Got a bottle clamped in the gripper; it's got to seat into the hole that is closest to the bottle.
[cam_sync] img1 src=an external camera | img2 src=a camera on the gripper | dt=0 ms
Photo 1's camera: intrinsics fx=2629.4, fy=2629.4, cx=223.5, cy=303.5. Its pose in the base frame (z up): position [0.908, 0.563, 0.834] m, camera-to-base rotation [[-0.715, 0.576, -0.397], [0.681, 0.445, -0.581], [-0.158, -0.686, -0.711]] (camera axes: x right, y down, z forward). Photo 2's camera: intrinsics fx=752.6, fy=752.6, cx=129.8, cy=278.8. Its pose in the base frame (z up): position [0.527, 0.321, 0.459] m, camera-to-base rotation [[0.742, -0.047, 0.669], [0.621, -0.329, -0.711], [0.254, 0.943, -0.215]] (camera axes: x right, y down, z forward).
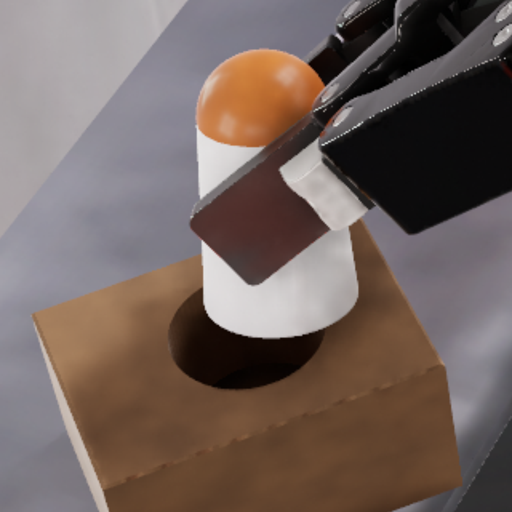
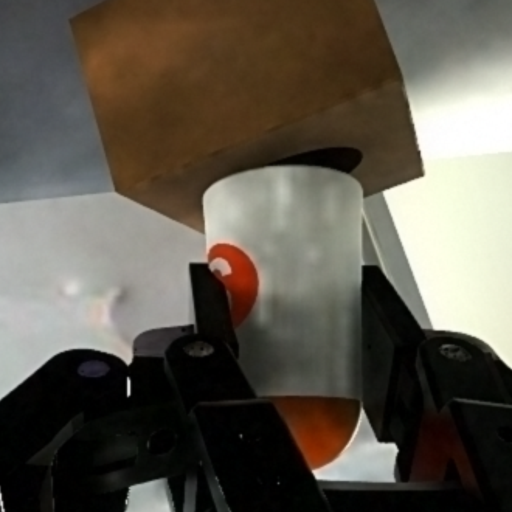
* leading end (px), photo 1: (281, 298)
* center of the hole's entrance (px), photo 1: (246, 329)
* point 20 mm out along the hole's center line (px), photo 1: (232, 267)
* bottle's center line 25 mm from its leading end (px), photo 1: (272, 201)
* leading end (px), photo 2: (280, 194)
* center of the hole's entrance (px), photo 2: (286, 182)
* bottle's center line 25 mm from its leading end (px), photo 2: (285, 303)
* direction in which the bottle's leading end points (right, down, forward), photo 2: [0.01, -0.97, 0.25]
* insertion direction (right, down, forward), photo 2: [-0.25, -0.94, 0.22]
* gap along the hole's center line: 5 mm
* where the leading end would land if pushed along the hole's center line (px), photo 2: (274, 174)
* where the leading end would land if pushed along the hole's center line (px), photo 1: (284, 313)
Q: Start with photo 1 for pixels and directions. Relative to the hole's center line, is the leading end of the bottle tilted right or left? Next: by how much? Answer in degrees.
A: left, 5.5 degrees
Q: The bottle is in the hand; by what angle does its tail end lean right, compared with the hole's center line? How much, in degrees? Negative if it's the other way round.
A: +5.5
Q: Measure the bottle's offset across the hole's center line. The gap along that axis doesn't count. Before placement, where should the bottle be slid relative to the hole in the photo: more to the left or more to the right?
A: It should be slid more to the left.
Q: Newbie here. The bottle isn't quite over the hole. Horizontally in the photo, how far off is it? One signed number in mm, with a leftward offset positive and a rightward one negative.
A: -9 mm
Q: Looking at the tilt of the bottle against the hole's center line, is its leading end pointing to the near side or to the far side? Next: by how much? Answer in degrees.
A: near side, 14.7 degrees
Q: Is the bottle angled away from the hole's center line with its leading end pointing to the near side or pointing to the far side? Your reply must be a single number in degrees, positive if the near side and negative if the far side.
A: +14.7
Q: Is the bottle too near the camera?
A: No
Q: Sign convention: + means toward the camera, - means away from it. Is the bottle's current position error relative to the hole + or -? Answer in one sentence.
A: The error is -.
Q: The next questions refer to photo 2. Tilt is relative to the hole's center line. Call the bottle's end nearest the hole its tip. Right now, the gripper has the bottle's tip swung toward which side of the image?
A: Right
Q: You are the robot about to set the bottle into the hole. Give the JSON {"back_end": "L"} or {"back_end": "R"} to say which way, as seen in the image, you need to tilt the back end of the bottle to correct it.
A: {"back_end": "R"}
